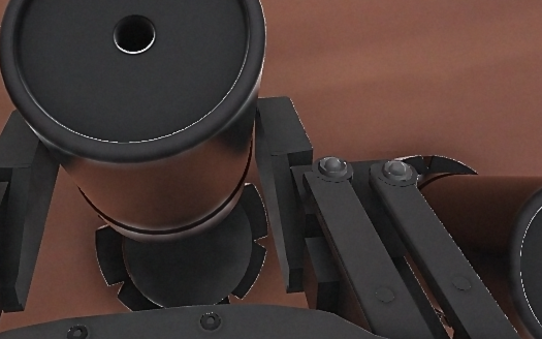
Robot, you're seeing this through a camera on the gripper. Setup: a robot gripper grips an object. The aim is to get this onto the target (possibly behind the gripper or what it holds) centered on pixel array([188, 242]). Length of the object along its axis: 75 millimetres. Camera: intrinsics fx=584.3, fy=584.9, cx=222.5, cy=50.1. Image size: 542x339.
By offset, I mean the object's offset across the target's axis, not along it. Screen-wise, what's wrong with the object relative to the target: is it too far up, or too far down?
It's too far up on the screen.
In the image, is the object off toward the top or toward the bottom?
Top
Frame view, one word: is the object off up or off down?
up
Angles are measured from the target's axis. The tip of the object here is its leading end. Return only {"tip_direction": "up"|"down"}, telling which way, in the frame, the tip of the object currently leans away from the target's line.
{"tip_direction": "down"}
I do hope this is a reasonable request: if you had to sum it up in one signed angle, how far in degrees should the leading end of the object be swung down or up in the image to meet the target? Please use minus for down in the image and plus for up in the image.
+13°
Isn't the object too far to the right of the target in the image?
No
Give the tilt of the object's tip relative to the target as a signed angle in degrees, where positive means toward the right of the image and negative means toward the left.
+5°
